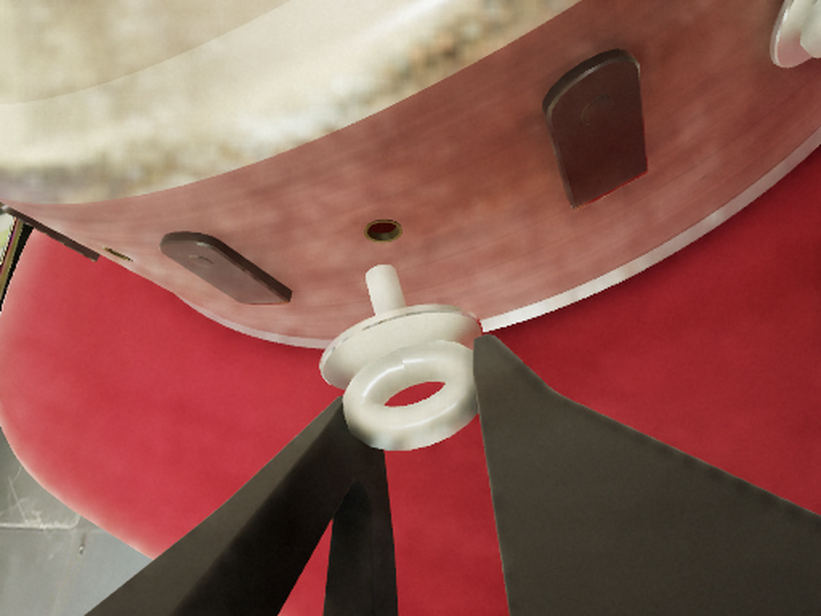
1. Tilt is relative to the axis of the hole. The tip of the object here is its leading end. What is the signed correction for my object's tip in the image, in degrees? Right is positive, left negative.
11°
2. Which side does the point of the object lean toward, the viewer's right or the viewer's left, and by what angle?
The viewer's left, 11°
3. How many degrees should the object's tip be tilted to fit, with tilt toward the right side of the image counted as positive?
11°
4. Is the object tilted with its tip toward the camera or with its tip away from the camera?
It's tilted 4° with its tip away from the camera.
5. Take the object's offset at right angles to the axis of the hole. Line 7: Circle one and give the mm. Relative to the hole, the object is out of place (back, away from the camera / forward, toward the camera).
Forward, toward the camera, 8.0 mm
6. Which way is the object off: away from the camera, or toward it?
toward
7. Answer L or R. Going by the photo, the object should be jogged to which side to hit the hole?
R
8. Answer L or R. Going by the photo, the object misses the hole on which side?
L
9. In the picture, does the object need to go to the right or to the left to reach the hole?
It needs to go to the right.
